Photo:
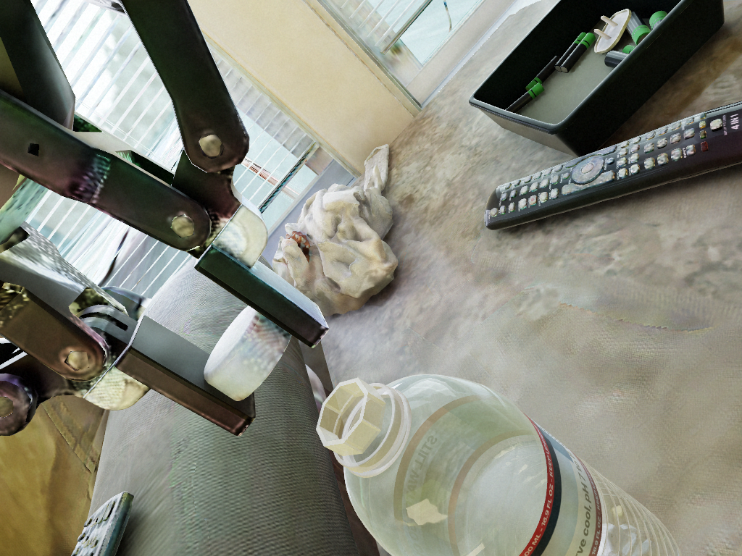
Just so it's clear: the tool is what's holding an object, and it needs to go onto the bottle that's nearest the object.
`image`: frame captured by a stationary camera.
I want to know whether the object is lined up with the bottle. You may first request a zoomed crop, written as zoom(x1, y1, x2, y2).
zoom(170, 280, 410, 520)
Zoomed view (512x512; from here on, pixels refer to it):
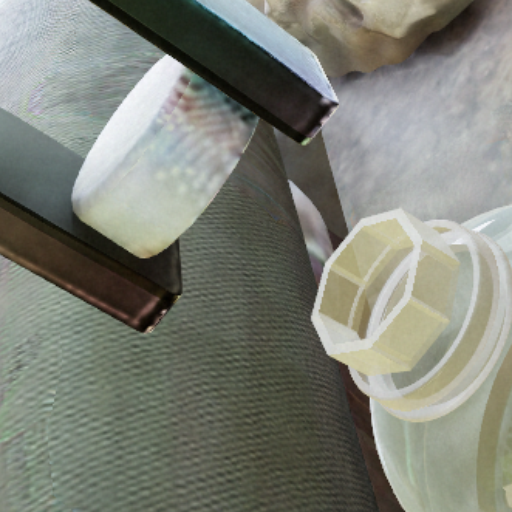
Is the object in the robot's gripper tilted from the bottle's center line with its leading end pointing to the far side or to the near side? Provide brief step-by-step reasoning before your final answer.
Leading end at [200, 166]
10 mm back along its center line: [136, 123]
If it were straight, that would be at [137, 129]
The difference has a component of 4.5 px to the far side
At about 2.86 px/mm, that's 4.5 / 2.86 = 1.6 mm
Its tail end leans asin(1.6 / 10) = 9° that way, so its leading end points to the near side
=> near side
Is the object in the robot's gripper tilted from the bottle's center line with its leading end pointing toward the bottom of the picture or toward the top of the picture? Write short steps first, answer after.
Leading end at [200, 166]
10 mm back along its center line: [136, 123]
If it were straight, that would be at [137, 129]
The difference has a component of 4.3 px toward the top of the picture
At about 8.24 px/mm, that's 4.3 / 8.24 = 0.5 mm
Its tail end leans asin(0.5 / 10) = 3° that way, so its leading end points toward the bottom of the picture
=> down
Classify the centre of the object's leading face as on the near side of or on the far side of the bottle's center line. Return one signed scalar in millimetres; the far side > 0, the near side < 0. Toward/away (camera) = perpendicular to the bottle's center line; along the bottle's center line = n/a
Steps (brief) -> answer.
Leading end at [200, 166], bottle at [365, 279]
Gap along the axis ≈ 27.4 mm
Pushed straight on, it lands at [352, 254]
Its miss has a component of 23.0 px to the far side
Scale that way ≈ 4.07 px/mm
Offset = 23.0 / 4.07 = 5.7 mm
=> +5.7
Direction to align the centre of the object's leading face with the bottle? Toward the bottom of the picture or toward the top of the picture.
down
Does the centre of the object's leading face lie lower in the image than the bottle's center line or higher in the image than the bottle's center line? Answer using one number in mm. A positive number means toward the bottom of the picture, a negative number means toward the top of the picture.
-2.1
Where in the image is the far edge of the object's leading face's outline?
[177, 154]
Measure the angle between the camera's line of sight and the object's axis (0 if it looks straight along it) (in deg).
75°
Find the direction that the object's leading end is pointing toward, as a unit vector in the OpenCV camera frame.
[0.73, 0.59, 0.34]
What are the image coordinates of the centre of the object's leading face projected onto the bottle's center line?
[208, 189]
